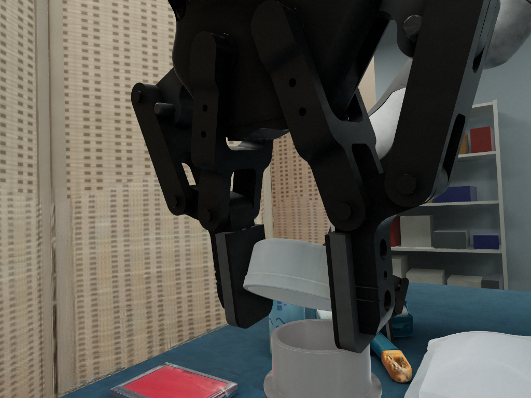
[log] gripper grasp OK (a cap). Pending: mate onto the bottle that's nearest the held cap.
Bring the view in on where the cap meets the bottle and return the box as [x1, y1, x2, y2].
[210, 148, 460, 398]
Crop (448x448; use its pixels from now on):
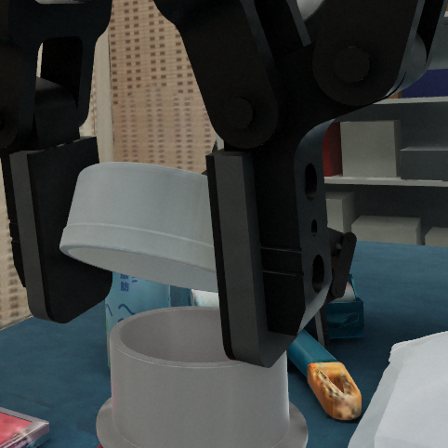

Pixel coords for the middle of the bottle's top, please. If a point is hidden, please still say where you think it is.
(195, 331)

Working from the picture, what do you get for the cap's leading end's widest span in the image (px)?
202 px

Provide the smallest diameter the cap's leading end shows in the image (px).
25 px

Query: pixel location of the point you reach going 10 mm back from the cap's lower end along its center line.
(164, 223)

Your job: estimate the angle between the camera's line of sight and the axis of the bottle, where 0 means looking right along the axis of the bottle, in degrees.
71°

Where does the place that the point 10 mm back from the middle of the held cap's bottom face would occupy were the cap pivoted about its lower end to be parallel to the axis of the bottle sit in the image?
(153, 222)

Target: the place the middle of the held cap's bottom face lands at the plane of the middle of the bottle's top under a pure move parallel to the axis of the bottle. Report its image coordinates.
(157, 325)

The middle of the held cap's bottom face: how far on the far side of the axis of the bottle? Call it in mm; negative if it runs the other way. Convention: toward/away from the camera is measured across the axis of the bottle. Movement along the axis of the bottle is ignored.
+3.9

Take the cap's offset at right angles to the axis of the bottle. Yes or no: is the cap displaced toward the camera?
No

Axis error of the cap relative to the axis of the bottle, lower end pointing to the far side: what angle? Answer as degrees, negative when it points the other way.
-21

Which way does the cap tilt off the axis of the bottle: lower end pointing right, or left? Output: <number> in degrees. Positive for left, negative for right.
+13

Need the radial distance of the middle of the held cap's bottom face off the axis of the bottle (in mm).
8.4 mm
